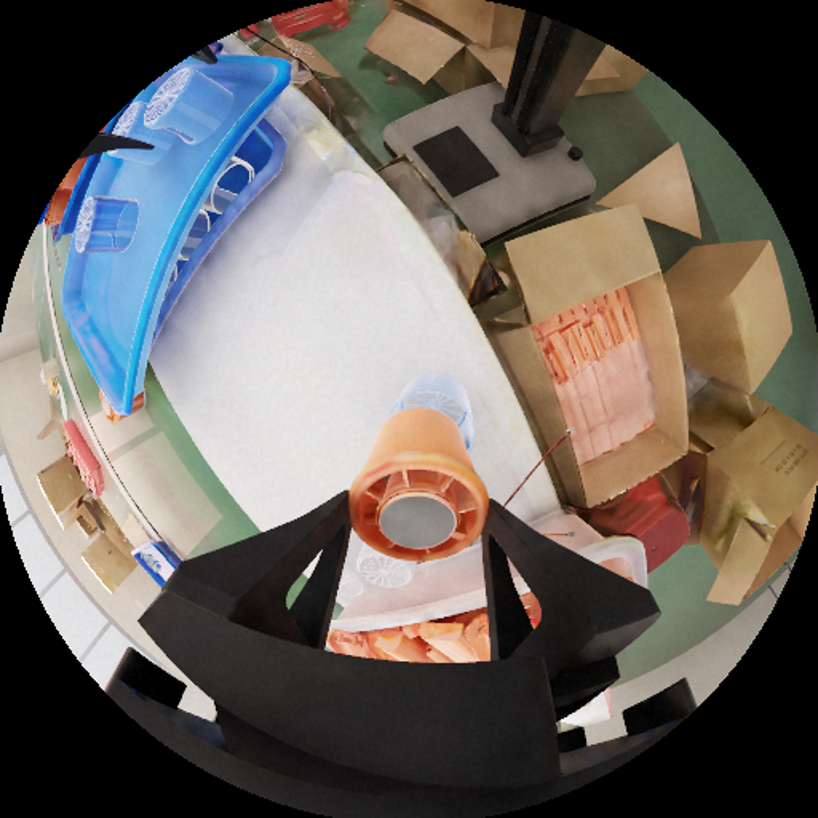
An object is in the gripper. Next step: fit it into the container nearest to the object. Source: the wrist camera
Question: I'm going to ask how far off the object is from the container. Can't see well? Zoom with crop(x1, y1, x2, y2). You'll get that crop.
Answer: crop(300, 330, 550, 580)
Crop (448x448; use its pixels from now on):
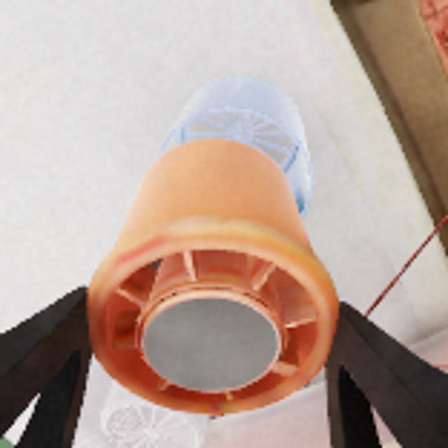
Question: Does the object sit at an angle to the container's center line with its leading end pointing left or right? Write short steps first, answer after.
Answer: Leading end at [214, 211]
50 mm back along its center line: [211, 320]
If it were straight, that would be at [190, 315]
The difference has a component of 21.7 px right
At about 4.42 px/mm, that's 21.7 / 4.42 = 4.9 mm
Its rear end leans asin(4.9 / 50) = 6° that way, so its leading end points left
Final answer: Left
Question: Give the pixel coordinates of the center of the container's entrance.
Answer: [231, 185]
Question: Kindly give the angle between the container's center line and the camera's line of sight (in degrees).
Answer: 26
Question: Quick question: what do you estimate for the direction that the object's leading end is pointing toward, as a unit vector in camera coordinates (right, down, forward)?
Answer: [0.04, -0.38, 0.93]
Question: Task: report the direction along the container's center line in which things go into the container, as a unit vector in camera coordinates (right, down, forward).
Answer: [0.14, -0.35, 0.93]
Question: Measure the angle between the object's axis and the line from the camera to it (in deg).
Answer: 30
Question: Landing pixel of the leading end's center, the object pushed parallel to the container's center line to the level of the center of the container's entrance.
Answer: [220, 184]
